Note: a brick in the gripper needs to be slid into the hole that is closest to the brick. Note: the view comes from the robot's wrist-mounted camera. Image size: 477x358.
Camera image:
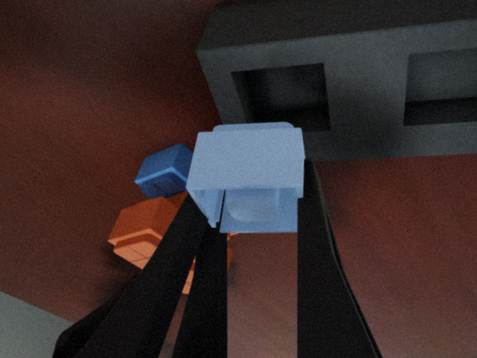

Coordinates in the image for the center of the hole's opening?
(283, 103)
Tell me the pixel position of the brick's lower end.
(258, 146)
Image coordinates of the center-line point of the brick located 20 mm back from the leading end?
(253, 199)
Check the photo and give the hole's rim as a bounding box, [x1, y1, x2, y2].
[230, 62, 331, 135]
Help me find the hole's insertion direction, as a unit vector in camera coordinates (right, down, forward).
[0.09, -0.68, 0.73]
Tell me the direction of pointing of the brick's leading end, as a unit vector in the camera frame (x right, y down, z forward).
[0.05, -0.77, 0.64]
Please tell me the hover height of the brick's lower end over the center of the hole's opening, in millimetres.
24 mm
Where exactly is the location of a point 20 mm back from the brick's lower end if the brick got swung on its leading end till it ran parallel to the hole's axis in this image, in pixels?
(250, 195)
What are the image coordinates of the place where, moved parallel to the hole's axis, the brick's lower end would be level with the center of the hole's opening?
(266, 101)
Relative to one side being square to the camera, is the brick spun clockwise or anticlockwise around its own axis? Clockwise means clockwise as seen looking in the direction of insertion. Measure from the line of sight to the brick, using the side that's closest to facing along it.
anticlockwise
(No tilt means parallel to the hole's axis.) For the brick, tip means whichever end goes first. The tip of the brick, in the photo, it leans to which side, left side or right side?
left
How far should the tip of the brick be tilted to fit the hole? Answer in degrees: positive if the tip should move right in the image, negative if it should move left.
+3°
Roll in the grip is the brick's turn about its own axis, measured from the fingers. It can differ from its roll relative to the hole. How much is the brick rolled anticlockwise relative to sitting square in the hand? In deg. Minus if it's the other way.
-7
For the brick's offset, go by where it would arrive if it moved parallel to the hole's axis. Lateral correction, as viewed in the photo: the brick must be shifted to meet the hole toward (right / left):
Right
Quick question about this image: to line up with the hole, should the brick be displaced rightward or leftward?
It should be displaced rightward.
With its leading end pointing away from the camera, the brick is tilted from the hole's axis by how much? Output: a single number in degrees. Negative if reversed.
-7
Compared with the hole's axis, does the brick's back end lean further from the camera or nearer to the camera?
further
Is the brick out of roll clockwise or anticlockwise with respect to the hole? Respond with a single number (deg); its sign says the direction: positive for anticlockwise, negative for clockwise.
-3
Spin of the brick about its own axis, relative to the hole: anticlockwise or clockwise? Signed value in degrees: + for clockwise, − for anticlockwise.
3
